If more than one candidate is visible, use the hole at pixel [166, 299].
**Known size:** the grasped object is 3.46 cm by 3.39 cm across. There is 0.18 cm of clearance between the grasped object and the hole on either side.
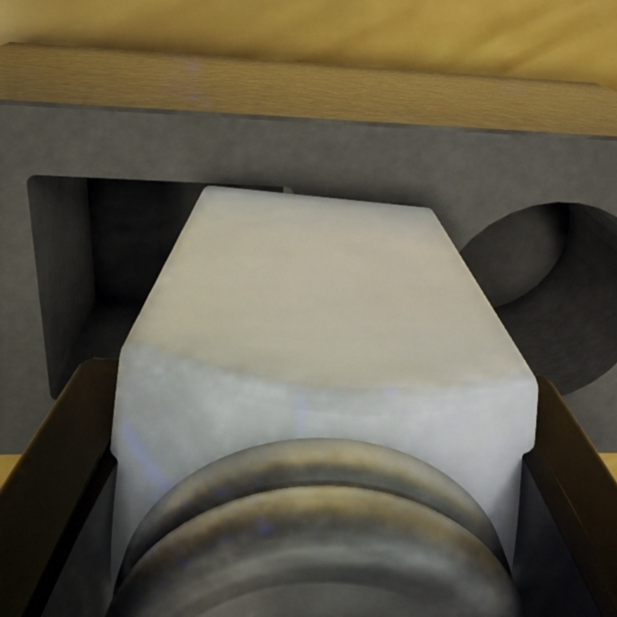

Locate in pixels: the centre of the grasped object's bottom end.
(308, 303)
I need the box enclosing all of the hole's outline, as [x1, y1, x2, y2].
[25, 174, 294, 402]
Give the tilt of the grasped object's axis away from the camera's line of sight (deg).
24.0
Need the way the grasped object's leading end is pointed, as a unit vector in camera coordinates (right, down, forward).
[-0.05, -0.37, 0.93]
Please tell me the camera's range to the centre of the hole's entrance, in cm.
11.1 cm
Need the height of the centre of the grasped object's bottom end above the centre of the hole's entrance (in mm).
2.5
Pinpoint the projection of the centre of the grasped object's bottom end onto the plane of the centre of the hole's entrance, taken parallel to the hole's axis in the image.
(307, 295)
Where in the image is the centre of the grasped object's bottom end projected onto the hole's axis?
(164, 307)
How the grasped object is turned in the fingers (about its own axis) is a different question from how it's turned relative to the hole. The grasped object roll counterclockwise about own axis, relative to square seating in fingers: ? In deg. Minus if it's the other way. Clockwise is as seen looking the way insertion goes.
-2.3
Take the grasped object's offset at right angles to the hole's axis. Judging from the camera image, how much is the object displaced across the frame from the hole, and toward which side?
21.8 mm toward the right
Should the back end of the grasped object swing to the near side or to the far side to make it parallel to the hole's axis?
far side
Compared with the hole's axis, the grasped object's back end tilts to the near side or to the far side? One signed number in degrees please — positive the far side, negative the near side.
-3.2
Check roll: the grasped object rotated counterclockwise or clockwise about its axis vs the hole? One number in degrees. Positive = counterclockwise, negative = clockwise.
-2.3
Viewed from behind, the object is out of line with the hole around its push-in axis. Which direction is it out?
Clockwise
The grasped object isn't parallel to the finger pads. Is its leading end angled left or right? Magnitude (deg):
0.9° left
